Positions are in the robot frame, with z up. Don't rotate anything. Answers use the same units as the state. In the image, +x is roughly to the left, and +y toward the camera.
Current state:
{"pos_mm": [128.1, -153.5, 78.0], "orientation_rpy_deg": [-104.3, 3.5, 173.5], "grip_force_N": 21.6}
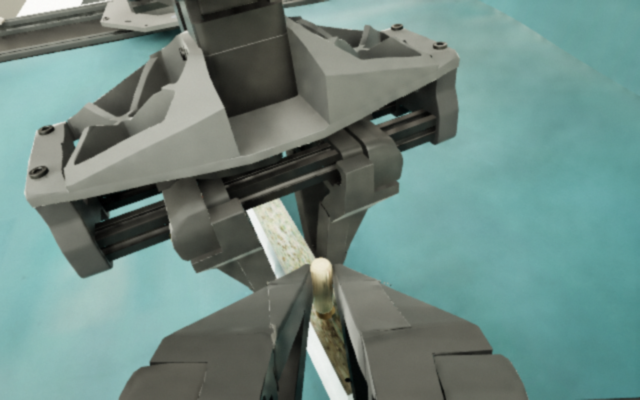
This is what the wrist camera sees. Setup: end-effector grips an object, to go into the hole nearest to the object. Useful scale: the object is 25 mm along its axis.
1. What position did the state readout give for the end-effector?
[128.1, -153.5, 78.0]

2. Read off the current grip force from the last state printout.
21.6 N
